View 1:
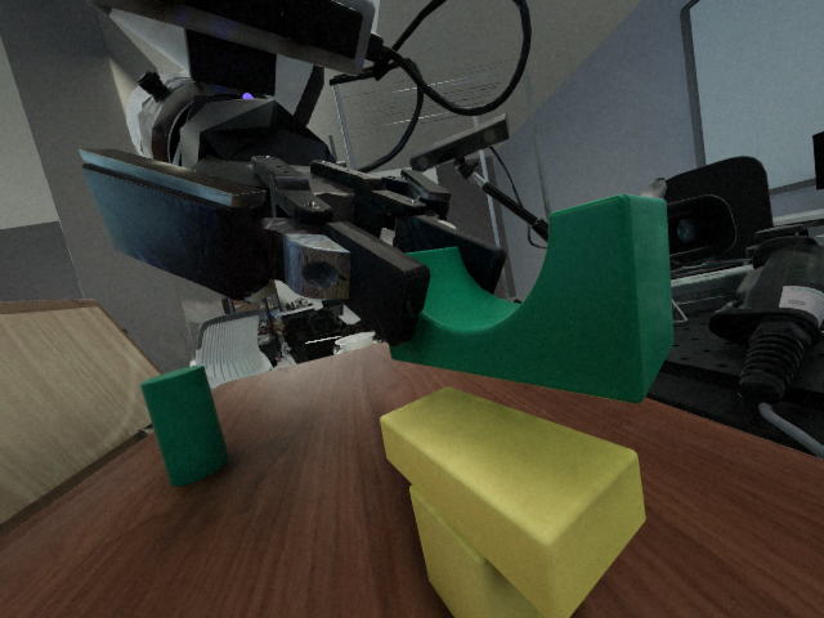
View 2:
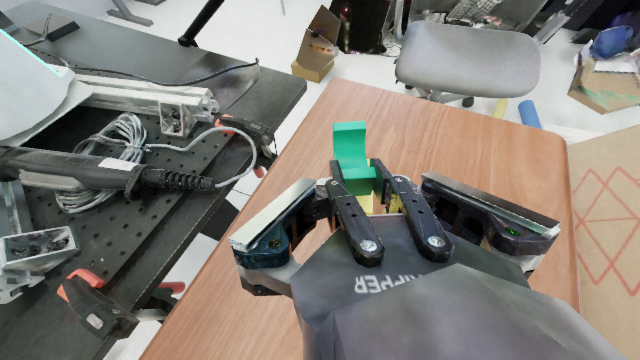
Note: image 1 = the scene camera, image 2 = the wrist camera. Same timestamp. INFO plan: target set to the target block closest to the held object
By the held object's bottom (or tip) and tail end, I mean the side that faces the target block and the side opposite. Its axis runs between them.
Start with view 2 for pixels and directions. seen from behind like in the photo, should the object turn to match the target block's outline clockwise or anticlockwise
clockwise

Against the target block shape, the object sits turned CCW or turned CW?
CCW

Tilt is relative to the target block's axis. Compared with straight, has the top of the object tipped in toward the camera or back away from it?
It has tipped 2 degrees back away from the camera.

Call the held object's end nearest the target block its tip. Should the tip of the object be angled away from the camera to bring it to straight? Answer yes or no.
yes

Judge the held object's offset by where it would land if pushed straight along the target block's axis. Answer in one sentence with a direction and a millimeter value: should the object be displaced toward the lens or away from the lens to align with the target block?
It should be displaced 4 mm toward the lens.

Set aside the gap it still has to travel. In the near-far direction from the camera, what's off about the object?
It's too far from the camera.

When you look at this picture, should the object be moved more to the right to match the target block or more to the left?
right
